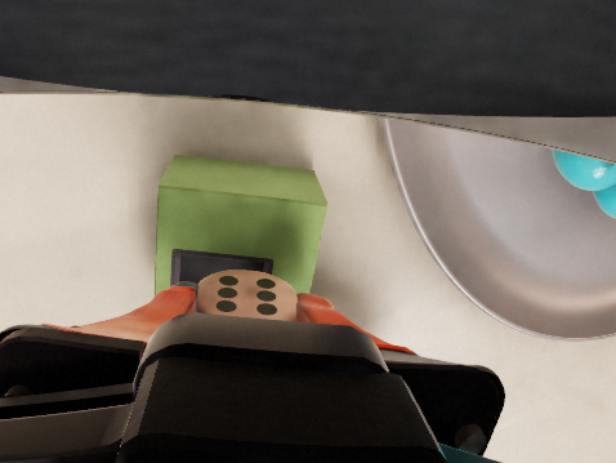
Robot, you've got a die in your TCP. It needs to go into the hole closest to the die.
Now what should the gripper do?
Turn the die 2° clockwise, as seen from its rear end. Move the die 8.3 mm left and 3.6 mm away from the camera. Then guide it straight in.
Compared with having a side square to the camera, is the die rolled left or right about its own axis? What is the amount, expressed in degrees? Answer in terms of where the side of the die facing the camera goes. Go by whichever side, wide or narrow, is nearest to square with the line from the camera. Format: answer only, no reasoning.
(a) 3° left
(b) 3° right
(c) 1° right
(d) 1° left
b
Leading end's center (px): (243, 309)
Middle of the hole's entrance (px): (218, 298)
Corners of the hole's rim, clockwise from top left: (176, 252), (269, 262), (257, 339), (172, 330)
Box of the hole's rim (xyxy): [172, 252, 269, 339]
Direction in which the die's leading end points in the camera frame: [0.02, -0.46, 0.89]
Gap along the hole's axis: 10.6 mm
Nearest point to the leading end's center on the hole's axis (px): (216, 316)
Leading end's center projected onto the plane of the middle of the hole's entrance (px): (244, 290)
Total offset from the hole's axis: 9.1 mm
